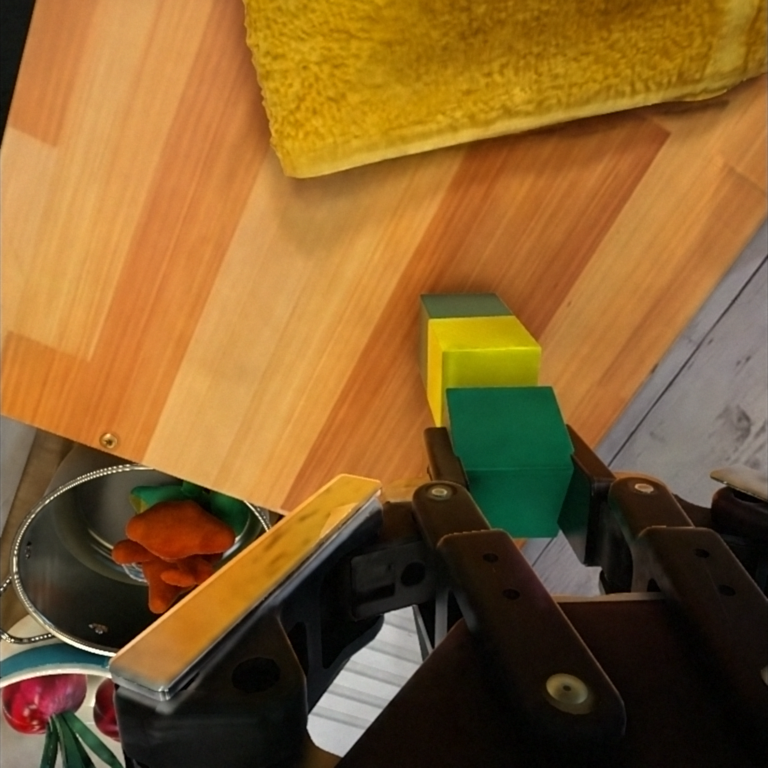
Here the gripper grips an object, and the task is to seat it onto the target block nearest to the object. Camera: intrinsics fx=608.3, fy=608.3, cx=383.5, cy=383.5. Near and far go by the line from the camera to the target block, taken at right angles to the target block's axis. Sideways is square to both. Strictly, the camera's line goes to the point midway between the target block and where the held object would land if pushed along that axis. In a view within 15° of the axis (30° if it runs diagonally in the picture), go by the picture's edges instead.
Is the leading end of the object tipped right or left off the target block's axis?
right

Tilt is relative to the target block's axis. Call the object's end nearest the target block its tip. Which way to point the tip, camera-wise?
Away from the camera.

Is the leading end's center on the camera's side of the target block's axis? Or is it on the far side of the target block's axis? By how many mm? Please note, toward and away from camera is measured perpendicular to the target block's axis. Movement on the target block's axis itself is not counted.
far side, 2.9 mm

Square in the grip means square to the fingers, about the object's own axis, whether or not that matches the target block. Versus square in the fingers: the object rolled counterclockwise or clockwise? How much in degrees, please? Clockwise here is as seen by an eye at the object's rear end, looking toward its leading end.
0°
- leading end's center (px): [492, 423]
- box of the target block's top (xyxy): [439, 347, 542, 440]
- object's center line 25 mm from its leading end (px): [507, 493]
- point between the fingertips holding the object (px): [495, 452]
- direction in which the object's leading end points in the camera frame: [-0.02, -0.67, 0.74]
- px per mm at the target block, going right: 3.4
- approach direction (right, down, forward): [-0.07, -0.42, 0.90]
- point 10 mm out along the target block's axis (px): [497, 410]
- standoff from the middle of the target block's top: 10.2 mm
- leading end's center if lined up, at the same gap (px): [498, 410]
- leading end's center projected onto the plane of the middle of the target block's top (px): [484, 406]
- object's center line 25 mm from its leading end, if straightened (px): [516, 471]
